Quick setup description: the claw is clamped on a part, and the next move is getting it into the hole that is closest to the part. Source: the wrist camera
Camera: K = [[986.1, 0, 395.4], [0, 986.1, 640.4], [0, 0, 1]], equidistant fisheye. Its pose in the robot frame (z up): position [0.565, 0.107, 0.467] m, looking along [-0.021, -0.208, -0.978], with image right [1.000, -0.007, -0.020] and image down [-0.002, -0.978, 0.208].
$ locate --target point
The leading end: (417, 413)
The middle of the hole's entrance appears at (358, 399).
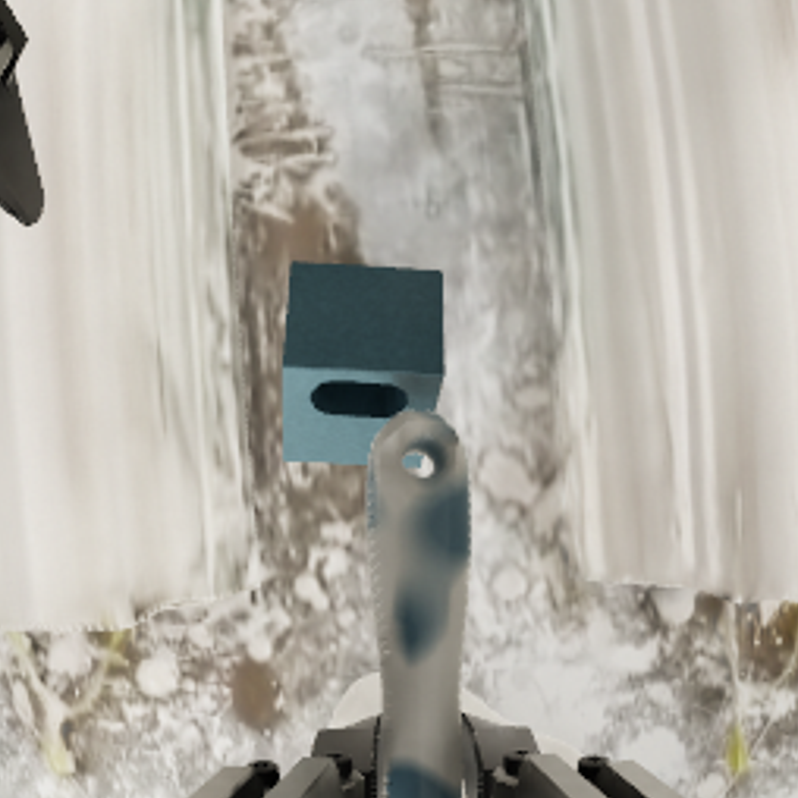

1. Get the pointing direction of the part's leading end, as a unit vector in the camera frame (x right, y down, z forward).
[-0.02, -0.98, 0.20]

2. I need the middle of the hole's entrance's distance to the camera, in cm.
26.5 cm

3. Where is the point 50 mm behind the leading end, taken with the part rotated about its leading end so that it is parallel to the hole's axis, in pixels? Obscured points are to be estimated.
(418, 597)

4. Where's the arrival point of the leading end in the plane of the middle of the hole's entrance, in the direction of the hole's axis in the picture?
(417, 378)

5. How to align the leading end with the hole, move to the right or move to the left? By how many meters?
left, 0.0153 m

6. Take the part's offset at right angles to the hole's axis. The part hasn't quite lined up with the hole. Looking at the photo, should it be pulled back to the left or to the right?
It should be pulled back to the left.

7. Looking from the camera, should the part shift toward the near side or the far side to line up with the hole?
Far side

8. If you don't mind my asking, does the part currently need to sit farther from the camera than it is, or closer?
farther

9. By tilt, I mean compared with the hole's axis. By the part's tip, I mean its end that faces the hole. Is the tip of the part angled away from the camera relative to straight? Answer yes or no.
no

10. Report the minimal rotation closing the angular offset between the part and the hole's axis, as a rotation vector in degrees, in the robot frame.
[-8, -1, -1]

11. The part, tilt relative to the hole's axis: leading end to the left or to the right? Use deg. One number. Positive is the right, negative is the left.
-1

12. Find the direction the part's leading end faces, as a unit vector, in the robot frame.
[-0.02, 0.92, -0.40]
